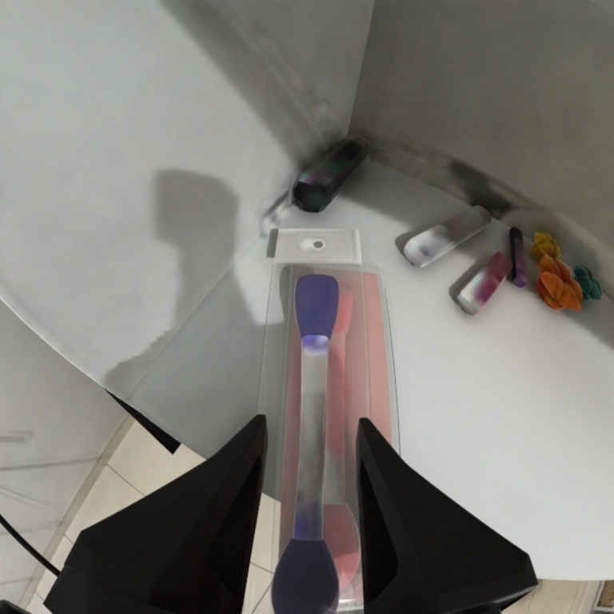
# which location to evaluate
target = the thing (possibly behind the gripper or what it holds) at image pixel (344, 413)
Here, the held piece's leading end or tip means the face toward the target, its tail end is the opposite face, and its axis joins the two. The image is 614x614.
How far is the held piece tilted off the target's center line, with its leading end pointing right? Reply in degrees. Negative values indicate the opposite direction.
8.2
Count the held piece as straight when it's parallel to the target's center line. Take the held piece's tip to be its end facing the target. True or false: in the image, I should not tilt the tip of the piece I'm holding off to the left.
False
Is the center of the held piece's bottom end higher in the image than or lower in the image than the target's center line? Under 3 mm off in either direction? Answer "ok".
ok
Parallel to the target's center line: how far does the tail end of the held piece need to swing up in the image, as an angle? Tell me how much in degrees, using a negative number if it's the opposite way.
1.2
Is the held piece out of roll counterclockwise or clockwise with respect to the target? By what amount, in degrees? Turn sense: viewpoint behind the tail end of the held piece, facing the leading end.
0.3° clockwise
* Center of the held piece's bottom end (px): (313, 408)
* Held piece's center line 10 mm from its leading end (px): (312, 402)
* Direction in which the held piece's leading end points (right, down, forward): [0.04, 0.52, 0.85]
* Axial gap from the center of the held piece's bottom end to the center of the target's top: 12.3 mm
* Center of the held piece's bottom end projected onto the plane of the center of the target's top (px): (309, 414)
